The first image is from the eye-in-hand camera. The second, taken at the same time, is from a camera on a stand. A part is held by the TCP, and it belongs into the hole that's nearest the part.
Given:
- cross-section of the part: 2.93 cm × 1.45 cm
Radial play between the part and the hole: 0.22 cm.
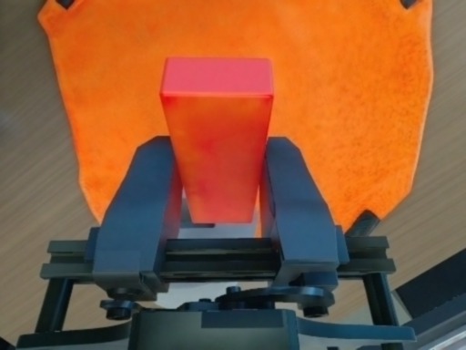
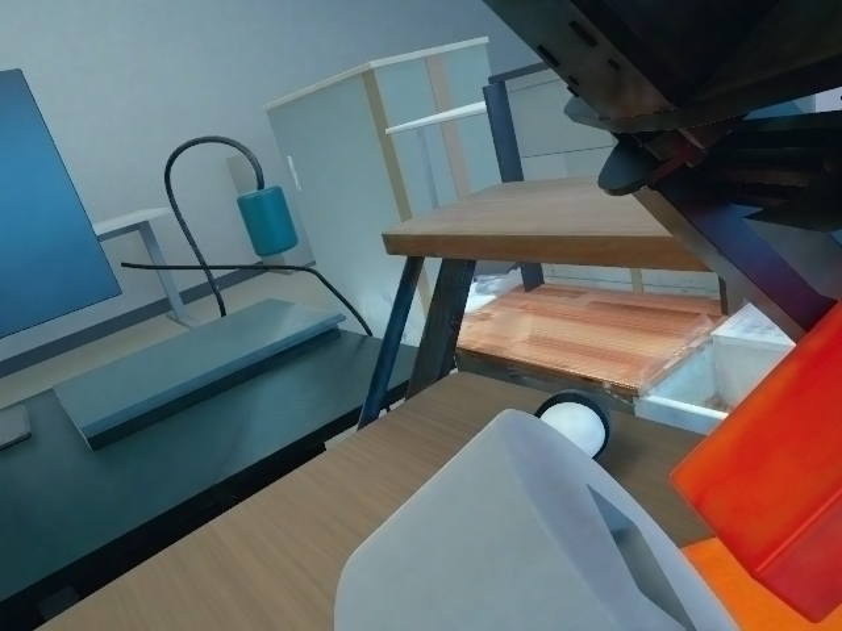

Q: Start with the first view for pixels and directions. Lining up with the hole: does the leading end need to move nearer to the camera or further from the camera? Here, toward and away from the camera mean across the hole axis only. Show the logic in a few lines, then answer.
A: The first view: leading end at (222, 210), hole at (184, 212)
The second view: leading end at (731, 543), hole at (637, 553)
Let g be the gap along the axis, d the offset away from the first view's camera, and s the offset to the right in the first view
s ≈ 19.9 mm
In the first view it looks -1.4 mm out along the axis: 0.47 g + 0.88 d - 0.11 s = -1.4
In the second view it looks 13.3 mm out along the axis: 0.97 g + 0.16 d - 0.16 s = 13.3
Solving: g = 18.5 mm, d = -9.0 mm
=> Further

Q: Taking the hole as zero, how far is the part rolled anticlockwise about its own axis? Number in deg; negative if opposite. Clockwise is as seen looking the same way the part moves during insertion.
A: -4

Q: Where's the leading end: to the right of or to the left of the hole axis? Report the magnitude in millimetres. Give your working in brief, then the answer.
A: Leading end at (222, 210), hole at (184, 212)
Gap along the axis ≈ 18.4 mm
Pushed straight in, it lands at (221, 226)
Its miss has a component of 36.4 px to the right
Scale that way ≈ 1.83 px/mm
Offset = 36.4 / 1.83 = 19.9 mm
=> 19.9 mm right

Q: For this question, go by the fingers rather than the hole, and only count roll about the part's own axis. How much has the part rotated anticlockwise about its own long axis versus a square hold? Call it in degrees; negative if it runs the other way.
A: -1

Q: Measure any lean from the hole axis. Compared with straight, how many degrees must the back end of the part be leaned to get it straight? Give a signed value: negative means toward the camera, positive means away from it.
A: +4°

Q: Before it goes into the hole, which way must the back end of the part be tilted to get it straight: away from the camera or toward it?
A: The back end must be tilted 4° away from the camera.
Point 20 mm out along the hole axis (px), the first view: (182, 194)
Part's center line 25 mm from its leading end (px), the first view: (221, 186)
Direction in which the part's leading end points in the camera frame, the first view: [-0.01, 0.51, 0.86]
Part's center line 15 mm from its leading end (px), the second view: (795, 481)
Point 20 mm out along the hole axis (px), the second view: (711, 493)
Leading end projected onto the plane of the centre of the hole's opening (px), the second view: (649, 607)
